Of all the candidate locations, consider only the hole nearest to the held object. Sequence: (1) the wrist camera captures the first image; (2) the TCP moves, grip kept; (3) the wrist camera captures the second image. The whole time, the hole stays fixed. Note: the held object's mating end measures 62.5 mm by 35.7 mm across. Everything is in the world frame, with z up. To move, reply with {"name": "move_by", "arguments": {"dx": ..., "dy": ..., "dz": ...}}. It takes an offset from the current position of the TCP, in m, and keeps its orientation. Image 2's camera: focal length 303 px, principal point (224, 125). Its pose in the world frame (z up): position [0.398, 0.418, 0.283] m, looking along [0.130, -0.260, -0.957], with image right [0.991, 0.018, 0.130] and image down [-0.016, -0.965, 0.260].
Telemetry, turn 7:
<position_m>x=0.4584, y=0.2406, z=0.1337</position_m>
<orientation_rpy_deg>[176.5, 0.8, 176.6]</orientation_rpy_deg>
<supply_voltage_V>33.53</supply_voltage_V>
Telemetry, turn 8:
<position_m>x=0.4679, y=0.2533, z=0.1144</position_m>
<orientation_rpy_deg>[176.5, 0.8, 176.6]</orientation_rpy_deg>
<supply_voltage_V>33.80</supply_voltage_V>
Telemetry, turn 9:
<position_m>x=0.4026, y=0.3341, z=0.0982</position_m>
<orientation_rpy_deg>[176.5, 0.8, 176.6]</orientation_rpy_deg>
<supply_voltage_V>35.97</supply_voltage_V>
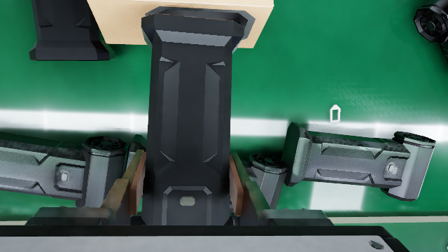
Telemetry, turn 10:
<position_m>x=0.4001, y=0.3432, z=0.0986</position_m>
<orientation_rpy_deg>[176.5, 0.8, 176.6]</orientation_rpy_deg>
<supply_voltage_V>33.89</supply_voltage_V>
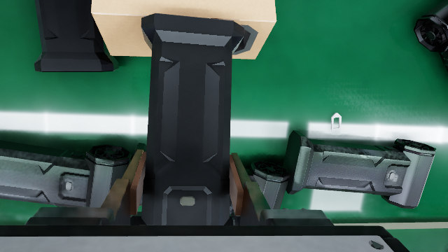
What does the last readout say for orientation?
[176.5, 0.8, 176.6]

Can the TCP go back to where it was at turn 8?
{"name": "move_by", "arguments": {"dx": 0.0678, "dy": -0.0899, "dz": 0.0158}}

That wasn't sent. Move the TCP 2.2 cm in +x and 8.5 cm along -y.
{"name": "move_by", "arguments": {"dx": 0.0220, "dy": -0.0850, "dz": 0.0000}}
